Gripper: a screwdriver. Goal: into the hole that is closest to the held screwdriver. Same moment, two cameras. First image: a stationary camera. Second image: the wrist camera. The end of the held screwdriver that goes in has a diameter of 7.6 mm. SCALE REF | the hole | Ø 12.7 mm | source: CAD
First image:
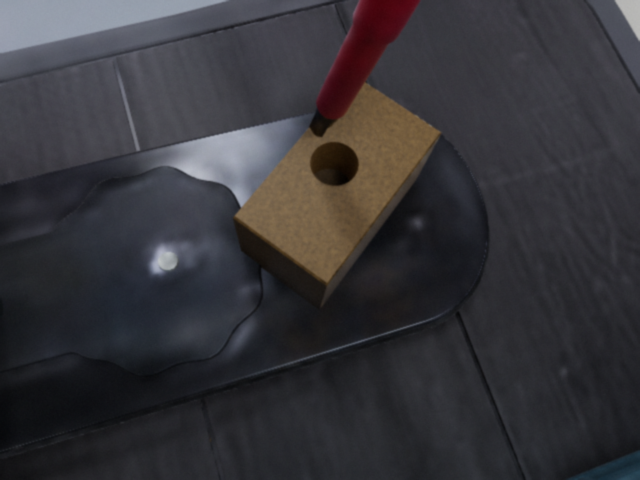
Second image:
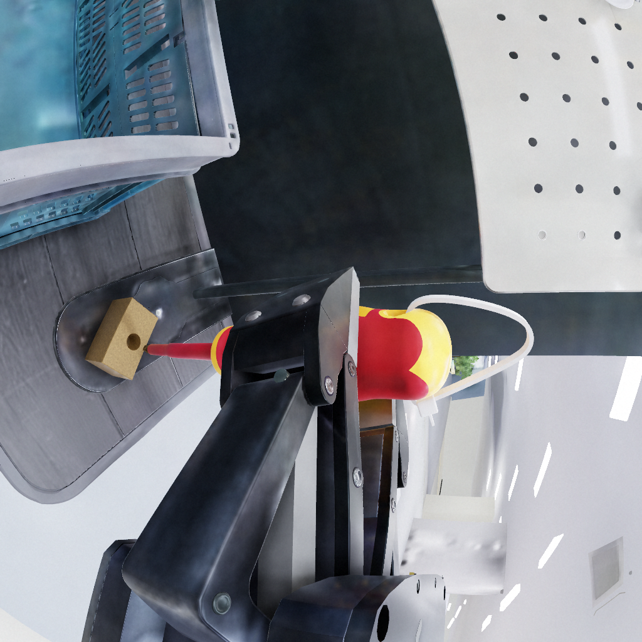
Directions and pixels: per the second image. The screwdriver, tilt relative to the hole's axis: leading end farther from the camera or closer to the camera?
farther
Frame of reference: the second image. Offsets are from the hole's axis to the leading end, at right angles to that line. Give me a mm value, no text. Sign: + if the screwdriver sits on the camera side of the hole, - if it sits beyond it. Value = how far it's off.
-6
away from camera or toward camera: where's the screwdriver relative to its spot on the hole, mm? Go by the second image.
away from camera, 6 mm
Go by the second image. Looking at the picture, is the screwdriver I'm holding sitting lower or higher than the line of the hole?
lower
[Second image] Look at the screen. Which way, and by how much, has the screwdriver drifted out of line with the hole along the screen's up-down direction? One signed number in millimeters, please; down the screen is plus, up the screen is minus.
+5 mm
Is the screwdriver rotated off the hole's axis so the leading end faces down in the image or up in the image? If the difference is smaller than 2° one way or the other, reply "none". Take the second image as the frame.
none
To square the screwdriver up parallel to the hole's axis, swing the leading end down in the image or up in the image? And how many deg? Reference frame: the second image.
0°
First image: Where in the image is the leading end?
(316, 133)
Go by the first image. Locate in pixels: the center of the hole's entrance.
(334, 163)
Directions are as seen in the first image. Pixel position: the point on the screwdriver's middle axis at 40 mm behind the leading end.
(366, 42)
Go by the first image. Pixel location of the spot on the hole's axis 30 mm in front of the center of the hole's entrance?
(346, 101)
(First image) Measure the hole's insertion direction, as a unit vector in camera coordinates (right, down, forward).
[-0.06, 0.30, 0.95]
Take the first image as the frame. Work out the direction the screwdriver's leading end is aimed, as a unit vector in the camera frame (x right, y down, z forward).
[-0.24, 0.26, 0.94]
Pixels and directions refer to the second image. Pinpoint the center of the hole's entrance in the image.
(133, 341)
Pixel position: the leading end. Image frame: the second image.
(143, 349)
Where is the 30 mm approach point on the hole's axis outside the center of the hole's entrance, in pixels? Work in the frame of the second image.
(156, 342)
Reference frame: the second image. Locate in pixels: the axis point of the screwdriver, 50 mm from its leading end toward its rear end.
(174, 350)
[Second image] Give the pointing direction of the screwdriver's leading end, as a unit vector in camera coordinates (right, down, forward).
[-0.81, 0.05, 0.58]
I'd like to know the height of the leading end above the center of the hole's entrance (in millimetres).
5 mm
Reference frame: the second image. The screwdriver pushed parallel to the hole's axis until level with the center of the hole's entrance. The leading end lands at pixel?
(140, 348)
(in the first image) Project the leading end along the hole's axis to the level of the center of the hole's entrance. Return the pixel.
(315, 143)
